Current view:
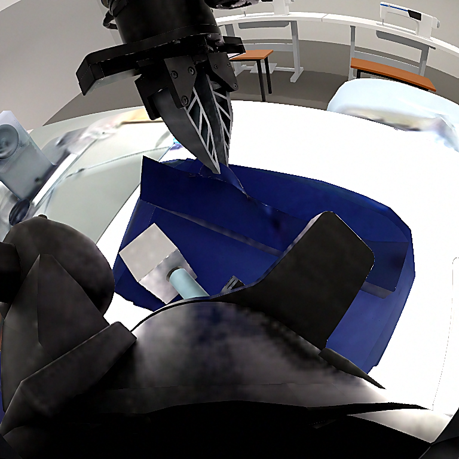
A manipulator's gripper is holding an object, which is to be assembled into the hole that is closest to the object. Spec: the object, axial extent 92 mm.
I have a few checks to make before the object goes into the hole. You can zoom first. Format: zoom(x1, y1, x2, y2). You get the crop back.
zoom(140, 220, 240, 320)
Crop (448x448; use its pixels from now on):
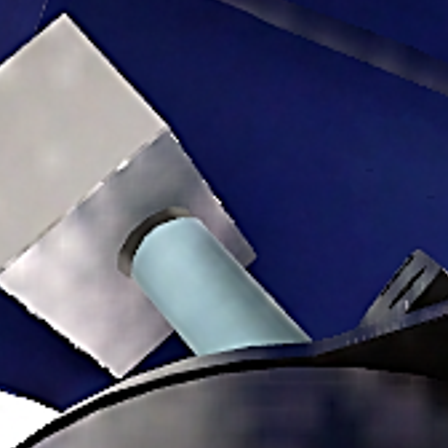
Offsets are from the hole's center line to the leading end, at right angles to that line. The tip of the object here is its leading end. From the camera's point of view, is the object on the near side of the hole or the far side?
The near side.
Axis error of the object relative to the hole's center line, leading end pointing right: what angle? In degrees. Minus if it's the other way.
1
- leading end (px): (162, 243)
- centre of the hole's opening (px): (156, 243)
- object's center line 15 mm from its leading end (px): (204, 293)
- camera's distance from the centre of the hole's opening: 20.8 cm
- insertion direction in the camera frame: [-0.68, -0.54, 0.50]
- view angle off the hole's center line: 58°
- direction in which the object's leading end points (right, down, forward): [-0.66, -0.53, 0.53]
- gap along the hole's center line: 0.0023 m
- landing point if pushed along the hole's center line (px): (155, 236)
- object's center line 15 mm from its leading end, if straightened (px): (206, 294)
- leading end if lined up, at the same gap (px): (162, 250)
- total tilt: 2°
